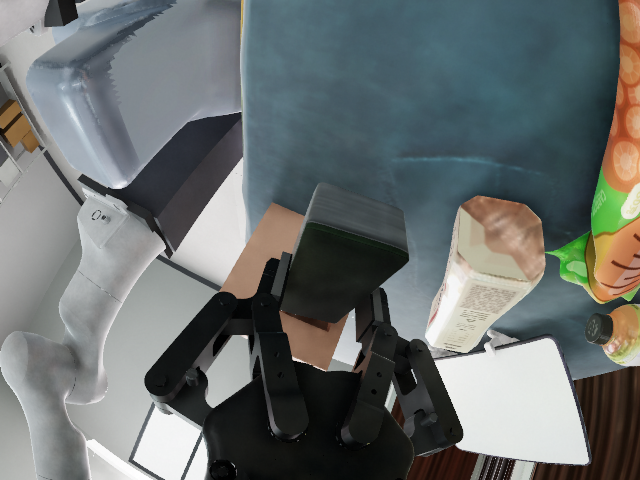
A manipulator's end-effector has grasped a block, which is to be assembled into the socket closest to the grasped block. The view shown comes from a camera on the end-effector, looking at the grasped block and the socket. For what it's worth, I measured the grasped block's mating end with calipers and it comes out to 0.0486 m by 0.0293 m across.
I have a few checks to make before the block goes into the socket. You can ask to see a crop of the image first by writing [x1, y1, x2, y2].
[220, 160, 430, 370]
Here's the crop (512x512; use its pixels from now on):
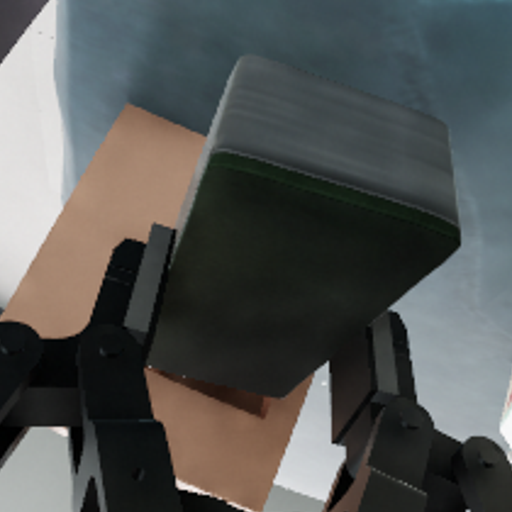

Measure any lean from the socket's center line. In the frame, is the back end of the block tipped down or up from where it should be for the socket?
up

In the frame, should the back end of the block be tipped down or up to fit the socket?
down

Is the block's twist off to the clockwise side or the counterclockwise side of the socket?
counterclockwise

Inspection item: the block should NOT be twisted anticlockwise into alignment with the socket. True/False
True

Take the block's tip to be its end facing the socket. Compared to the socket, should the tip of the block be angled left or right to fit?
Right.

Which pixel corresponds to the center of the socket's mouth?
(211, 347)

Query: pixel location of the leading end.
(217, 342)

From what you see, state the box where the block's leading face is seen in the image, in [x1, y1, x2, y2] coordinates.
[137, 288, 282, 398]

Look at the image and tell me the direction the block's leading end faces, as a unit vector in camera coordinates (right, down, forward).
[-0.26, 0.51, 0.82]

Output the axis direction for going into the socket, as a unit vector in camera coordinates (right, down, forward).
[-0.21, 0.45, 0.87]

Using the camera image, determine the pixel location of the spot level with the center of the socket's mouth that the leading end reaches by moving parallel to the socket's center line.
(213, 348)
